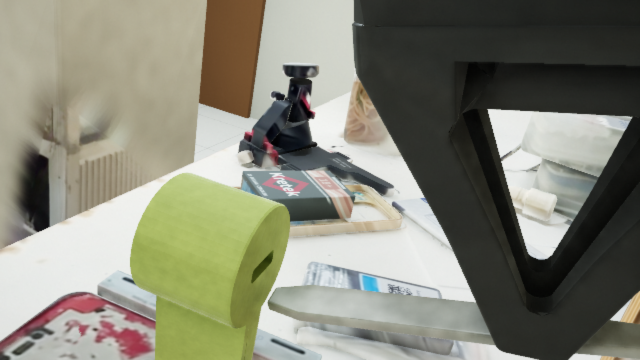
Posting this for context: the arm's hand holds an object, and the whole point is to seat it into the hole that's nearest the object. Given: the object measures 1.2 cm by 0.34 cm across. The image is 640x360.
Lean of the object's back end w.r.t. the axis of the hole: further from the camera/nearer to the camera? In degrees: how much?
nearer, 12.6°
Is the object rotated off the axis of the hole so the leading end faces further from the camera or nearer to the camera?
further
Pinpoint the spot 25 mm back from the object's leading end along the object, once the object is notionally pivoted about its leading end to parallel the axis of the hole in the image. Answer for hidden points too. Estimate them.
(354, 331)
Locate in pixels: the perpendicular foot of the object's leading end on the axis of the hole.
(276, 271)
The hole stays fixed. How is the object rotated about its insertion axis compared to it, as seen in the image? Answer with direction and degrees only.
counterclockwise 10.9 degrees
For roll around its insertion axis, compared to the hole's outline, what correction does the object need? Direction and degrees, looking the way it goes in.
Clockwise 10.9°
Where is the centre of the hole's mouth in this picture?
(262, 266)
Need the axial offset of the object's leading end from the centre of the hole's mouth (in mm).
4.1 mm
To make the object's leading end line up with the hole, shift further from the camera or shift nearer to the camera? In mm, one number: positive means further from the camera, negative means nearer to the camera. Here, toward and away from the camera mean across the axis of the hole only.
-6.1
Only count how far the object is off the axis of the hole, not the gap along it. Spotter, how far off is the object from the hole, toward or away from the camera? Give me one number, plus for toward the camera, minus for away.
-6.1 mm
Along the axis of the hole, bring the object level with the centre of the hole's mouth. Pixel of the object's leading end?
(259, 293)
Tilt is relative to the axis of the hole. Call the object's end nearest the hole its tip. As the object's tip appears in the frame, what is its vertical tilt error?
Tip tilted down
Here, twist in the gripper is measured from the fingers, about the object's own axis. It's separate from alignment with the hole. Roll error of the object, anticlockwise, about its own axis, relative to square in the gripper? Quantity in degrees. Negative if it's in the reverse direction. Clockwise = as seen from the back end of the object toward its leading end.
6.9
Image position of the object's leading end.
(271, 298)
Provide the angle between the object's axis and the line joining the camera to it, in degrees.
62.5°
